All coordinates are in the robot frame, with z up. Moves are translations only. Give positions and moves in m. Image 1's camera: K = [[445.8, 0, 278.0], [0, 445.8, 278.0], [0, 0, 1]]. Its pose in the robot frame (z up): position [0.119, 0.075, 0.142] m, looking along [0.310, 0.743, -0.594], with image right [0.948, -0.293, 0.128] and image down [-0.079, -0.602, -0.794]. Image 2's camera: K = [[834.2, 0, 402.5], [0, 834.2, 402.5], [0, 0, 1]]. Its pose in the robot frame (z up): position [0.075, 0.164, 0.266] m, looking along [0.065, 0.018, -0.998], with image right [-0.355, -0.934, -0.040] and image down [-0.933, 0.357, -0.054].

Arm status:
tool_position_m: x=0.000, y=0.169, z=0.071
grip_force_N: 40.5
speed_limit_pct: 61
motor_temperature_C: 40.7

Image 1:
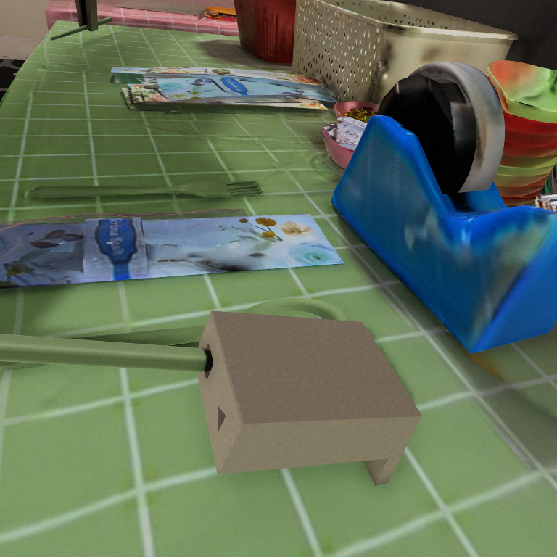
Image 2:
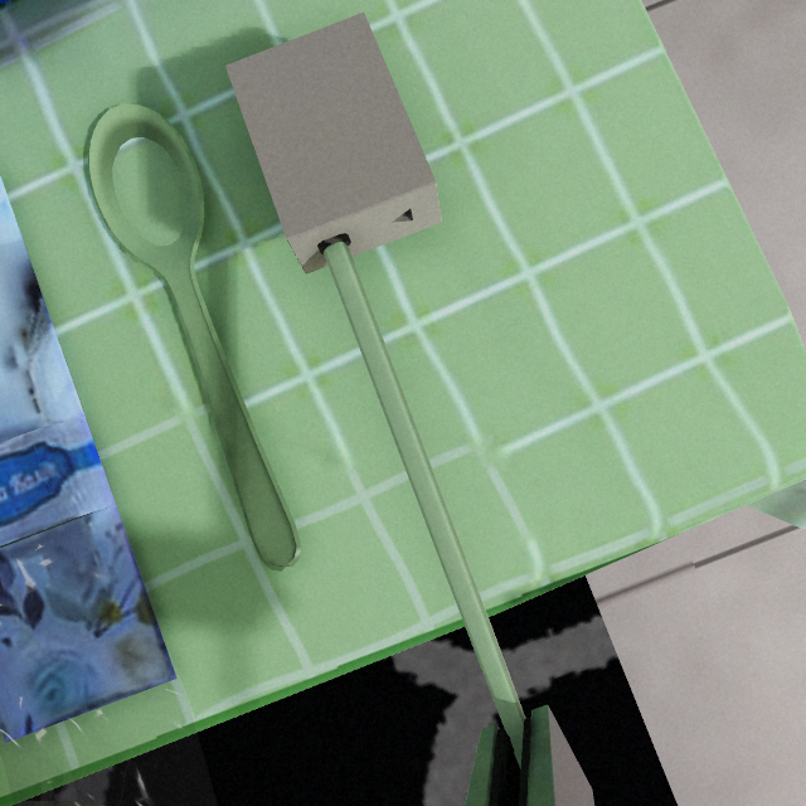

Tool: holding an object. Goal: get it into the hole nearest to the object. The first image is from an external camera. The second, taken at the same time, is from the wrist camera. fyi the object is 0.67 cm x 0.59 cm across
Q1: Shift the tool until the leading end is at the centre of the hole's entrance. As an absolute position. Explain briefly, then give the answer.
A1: Now at x=0.000, y=0.169, z=0.071
Move by x=0.001, y=0.000, z=-0.001
x: 0.000 + 0.001 = 0.001
y: 0.169 + 0.000 = 0.169
z: 0.071 - 0.001 = 0.070
=> x=0.001, y=0.169, z=0.070
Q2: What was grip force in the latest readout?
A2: 40.5 N
